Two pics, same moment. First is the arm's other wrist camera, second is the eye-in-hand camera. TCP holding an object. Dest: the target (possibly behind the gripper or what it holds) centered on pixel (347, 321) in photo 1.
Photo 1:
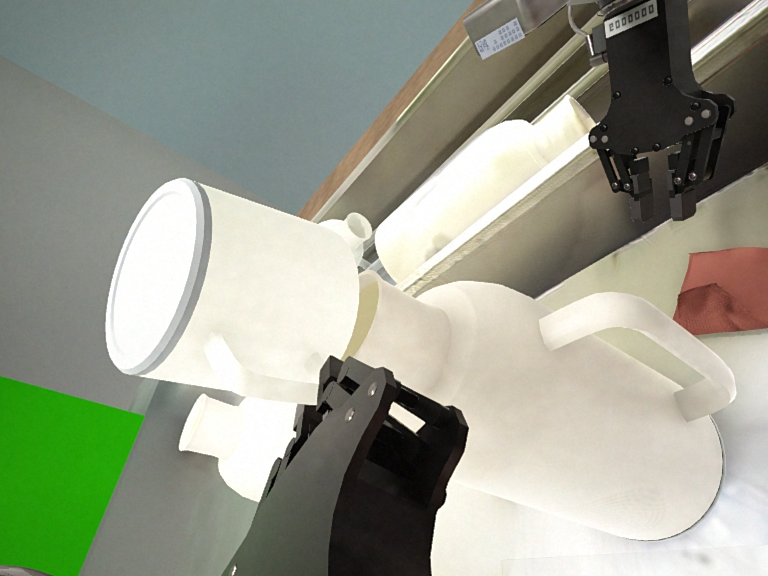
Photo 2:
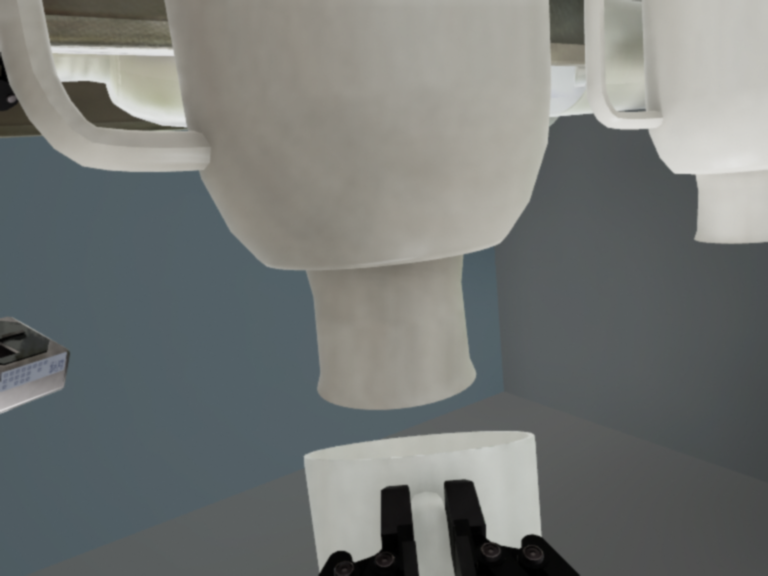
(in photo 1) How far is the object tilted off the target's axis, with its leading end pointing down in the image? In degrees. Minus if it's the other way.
-8
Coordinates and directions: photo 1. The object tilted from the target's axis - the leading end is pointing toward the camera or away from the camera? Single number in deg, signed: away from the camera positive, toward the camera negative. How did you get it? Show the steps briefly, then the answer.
If it were straight, the object would be seen about 73° from end-on
It's seen about 54° from end-on
Its rear end leans 73 - 54 = 19° toward the camera, so its leading end points away from the camera
So: 19
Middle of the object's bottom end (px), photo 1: [295, 309]
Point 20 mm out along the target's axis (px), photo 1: [316, 306]
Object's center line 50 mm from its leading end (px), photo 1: [205, 286]
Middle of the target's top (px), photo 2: [396, 377]
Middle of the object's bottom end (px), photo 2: [418, 443]
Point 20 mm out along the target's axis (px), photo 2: [401, 425]
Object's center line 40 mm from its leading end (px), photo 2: [429, 549]
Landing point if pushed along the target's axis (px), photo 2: [411, 376]
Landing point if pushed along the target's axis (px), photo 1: [341, 329]
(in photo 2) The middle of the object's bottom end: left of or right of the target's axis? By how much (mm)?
Right, 6.1 mm
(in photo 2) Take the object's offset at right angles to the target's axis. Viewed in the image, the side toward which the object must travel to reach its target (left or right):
Left
